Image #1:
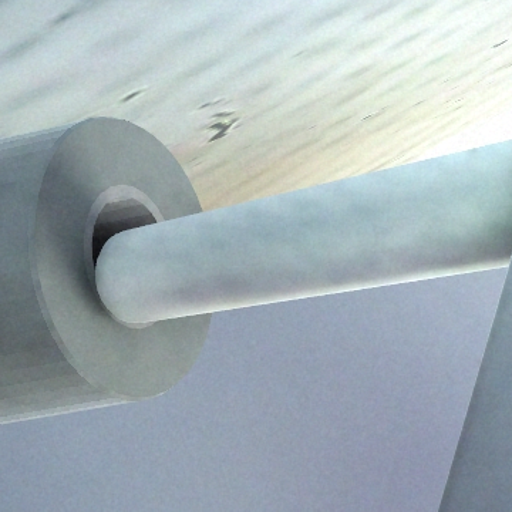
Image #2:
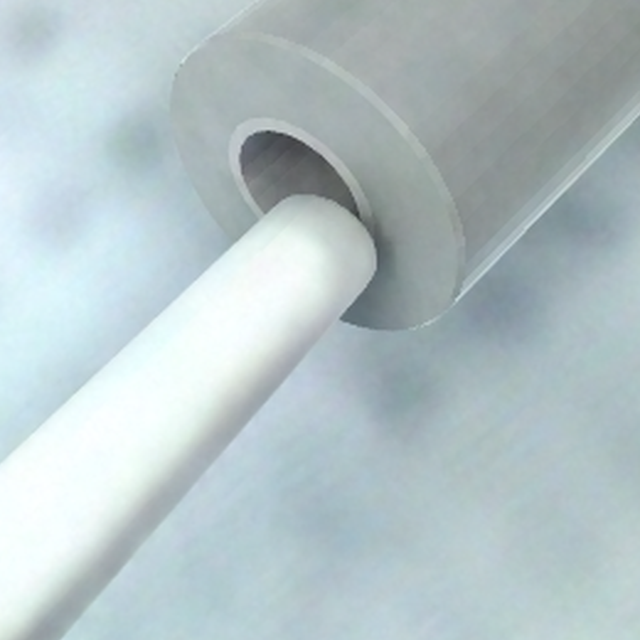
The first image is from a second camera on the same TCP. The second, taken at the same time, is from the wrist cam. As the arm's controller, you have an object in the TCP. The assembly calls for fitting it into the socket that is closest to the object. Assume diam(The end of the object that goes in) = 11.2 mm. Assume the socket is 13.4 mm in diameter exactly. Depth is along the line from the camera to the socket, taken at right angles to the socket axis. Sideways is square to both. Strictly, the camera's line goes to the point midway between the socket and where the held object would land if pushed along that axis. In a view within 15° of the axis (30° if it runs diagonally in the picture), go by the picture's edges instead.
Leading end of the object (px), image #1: (120, 278)
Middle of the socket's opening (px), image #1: (131, 256)
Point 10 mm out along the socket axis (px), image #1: (208, 240)
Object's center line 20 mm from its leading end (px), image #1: (275, 249)
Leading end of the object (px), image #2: (333, 231)
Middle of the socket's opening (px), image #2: (297, 193)
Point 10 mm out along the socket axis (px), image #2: (220, 261)
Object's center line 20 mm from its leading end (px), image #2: (180, 392)
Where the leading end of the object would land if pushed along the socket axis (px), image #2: (343, 222)
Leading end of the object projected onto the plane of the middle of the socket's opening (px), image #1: (109, 281)
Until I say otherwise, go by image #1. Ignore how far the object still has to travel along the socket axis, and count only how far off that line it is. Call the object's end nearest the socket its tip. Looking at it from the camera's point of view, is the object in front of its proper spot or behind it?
front
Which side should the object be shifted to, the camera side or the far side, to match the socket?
The far side, 5 mm.
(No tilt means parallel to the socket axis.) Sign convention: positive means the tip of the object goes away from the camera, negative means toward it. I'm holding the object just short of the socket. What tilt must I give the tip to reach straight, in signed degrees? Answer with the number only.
-3
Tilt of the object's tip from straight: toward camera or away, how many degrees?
Away, 3°
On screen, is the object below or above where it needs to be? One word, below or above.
below
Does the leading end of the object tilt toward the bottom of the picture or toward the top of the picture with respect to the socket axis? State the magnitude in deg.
0 degrees
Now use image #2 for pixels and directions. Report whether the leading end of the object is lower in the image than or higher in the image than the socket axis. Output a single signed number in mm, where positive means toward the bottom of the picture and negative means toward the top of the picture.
5
